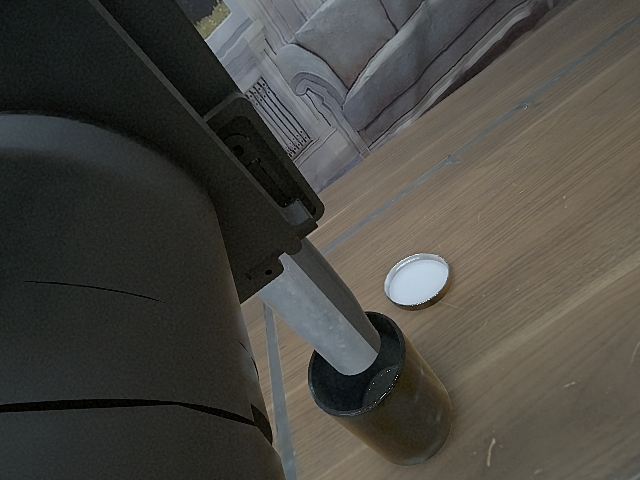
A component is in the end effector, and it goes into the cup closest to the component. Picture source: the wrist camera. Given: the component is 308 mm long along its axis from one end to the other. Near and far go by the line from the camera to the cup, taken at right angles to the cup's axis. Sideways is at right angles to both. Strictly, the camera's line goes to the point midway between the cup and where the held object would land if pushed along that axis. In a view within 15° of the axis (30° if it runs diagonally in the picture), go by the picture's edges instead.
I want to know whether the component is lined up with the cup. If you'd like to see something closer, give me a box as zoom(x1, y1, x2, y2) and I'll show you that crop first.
zoom(220, 220, 470, 470)
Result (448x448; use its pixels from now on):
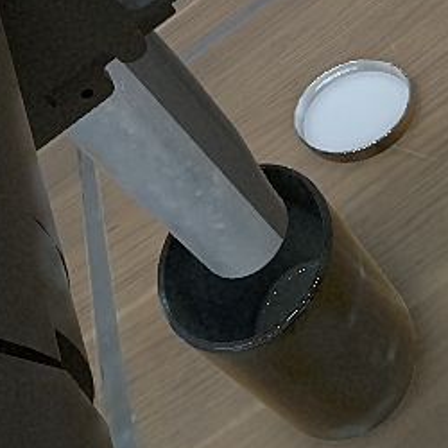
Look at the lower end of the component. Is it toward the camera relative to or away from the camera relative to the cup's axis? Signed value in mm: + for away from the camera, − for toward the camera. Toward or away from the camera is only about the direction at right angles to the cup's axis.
0.4
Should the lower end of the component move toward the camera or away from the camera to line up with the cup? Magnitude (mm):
0.4 mm toward
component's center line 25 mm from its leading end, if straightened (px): (215, 201)
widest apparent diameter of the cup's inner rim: 190 px
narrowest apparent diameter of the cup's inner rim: 144 px
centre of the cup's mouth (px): (237, 245)
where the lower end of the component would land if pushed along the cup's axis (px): (246, 234)
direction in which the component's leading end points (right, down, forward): [0.55, 0.69, 0.47]
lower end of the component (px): (243, 231)
